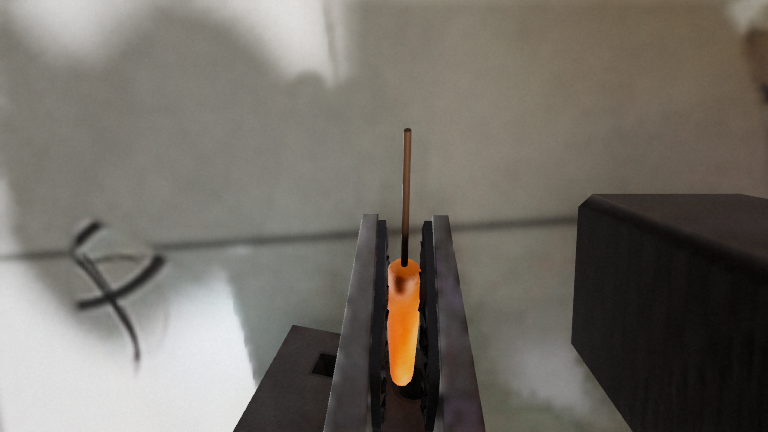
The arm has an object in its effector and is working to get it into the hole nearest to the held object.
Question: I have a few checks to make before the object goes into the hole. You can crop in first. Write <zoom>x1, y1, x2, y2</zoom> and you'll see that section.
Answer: <zoom>350, 300, 470, 420</zoom>
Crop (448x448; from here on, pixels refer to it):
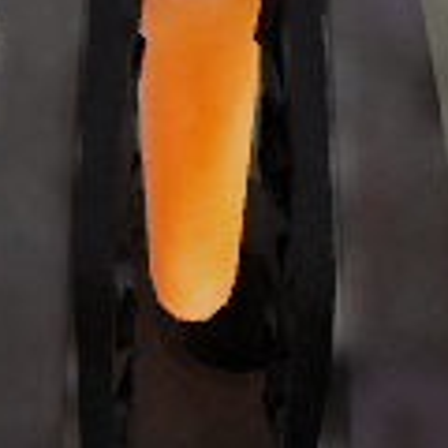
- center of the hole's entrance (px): (241, 310)
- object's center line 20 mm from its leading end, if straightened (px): (177, 137)
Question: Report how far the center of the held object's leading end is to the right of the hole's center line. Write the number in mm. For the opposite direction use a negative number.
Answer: -4.0
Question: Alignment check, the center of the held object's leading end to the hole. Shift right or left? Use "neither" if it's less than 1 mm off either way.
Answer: right
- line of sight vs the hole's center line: 36 degrees
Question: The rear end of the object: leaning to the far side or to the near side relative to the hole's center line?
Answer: far side
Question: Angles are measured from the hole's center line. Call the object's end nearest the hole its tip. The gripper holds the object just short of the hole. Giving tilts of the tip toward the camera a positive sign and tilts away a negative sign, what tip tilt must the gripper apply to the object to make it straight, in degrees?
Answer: -2°
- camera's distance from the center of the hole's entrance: 17.4 cm
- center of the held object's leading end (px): (192, 296)
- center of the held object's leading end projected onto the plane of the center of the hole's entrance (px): (194, 314)
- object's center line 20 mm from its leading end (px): (196, 130)
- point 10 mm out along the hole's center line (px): (236, 235)
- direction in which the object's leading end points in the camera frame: [0.00, 0.82, 0.57]
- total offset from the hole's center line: 4.0 mm
